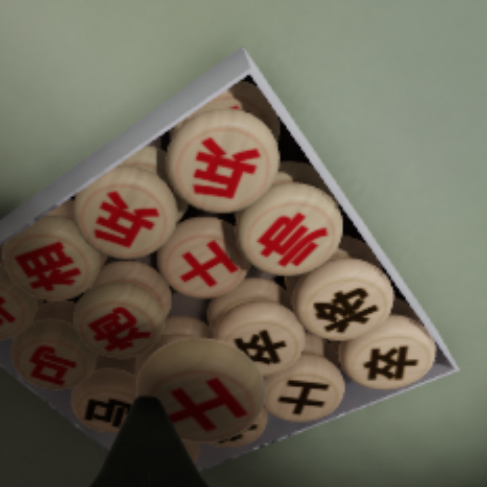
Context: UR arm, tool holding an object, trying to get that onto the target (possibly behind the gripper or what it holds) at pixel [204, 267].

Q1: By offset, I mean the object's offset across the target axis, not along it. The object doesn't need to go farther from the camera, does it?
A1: Yes, it does.
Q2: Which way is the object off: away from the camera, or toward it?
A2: toward
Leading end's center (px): x=199, y=376
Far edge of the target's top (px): x=205, y=300
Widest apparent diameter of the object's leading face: 117 px
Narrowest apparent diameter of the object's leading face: 80 px
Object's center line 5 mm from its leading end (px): x=199, y=395
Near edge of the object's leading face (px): x=197, y=333
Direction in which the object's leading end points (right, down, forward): [0.08, -0.51, 0.86]
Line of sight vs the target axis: 38°
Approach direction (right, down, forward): [0.06, -0.52, 0.85]
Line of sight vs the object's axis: 49°
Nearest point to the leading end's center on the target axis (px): x=211, y=381
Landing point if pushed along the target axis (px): x=195, y=262
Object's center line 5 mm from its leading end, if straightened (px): x=200, y=395
